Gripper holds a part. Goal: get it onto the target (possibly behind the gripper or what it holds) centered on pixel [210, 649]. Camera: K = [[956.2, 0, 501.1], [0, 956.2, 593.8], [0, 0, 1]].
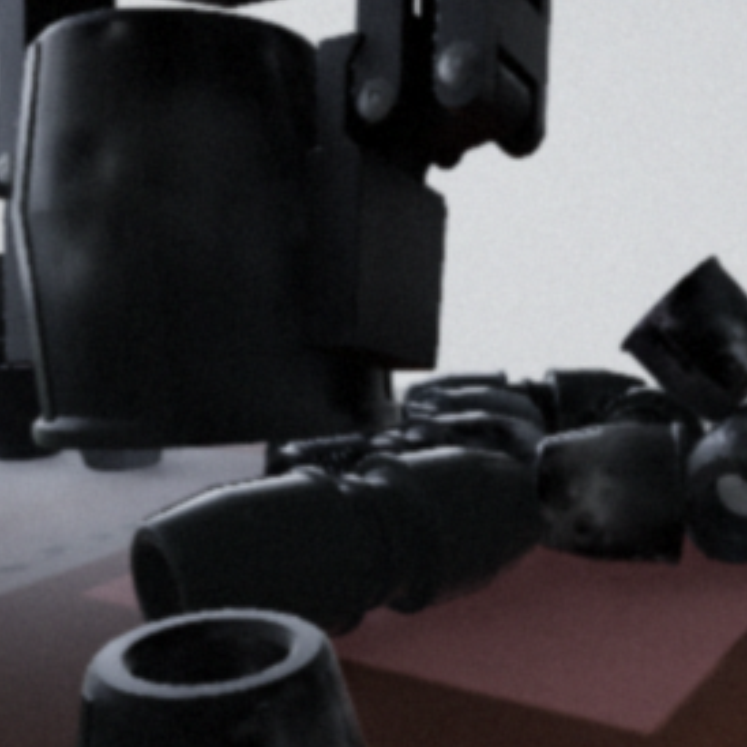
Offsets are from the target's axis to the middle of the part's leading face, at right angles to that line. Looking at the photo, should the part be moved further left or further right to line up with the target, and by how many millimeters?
Further left, 5.4 mm
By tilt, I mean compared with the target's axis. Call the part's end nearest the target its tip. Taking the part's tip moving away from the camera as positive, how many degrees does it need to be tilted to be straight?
6°
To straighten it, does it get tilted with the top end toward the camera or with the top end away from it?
Top toward
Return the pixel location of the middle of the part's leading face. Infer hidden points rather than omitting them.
[226, 431]
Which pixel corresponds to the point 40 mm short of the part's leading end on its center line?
[189, 105]
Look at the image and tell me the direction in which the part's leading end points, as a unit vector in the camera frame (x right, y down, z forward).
[0.04, 0.97, 0.25]
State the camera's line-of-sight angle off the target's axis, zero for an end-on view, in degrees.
68 deg
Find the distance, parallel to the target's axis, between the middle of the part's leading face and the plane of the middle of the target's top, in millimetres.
31.7 mm
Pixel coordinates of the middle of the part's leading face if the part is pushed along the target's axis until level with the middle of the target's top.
[249, 648]
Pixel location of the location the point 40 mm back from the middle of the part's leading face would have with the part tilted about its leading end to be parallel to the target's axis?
[191, 98]
